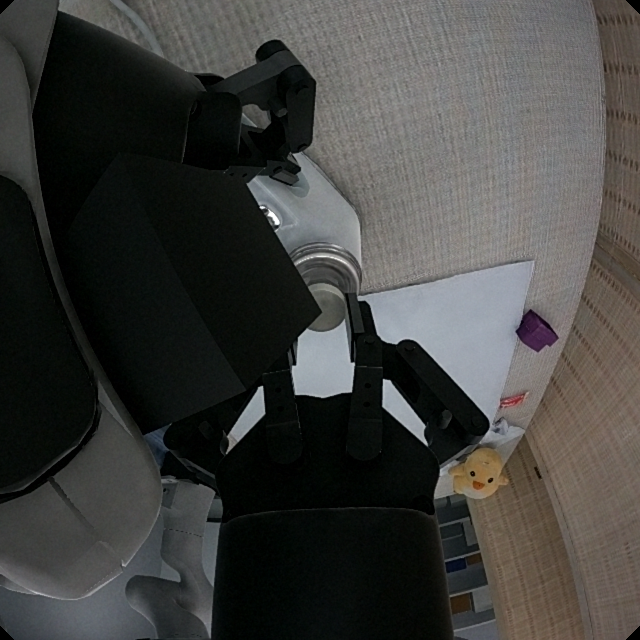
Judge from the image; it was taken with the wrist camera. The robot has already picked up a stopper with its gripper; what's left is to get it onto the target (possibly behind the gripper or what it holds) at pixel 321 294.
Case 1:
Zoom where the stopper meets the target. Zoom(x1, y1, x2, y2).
zoom(270, 250, 370, 350)
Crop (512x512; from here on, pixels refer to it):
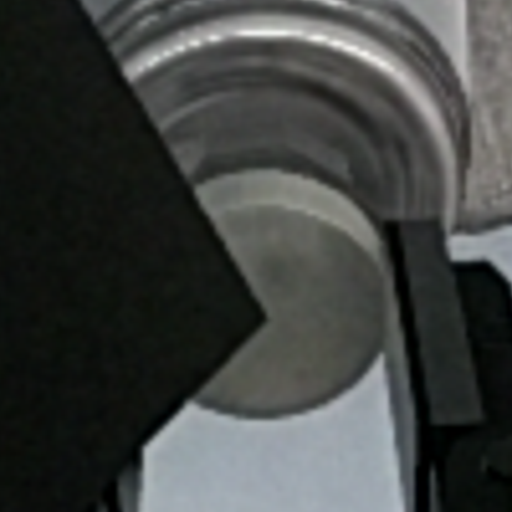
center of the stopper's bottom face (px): (261, 281)
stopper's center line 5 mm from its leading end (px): (261, 303)
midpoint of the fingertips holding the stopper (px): (262, 322)
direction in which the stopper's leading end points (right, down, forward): [-0.01, -0.57, 0.82]
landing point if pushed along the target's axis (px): (259, 254)
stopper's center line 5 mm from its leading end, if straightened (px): (263, 307)

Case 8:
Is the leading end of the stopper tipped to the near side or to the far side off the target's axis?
far side

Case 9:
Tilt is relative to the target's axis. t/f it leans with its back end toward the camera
true

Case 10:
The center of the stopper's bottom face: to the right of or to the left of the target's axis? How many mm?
0.3 mm left

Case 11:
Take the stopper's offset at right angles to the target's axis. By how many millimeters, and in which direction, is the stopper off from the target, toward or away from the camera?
3.9 mm away from the camera

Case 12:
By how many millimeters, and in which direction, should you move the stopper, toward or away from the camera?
3.9 mm toward the camera
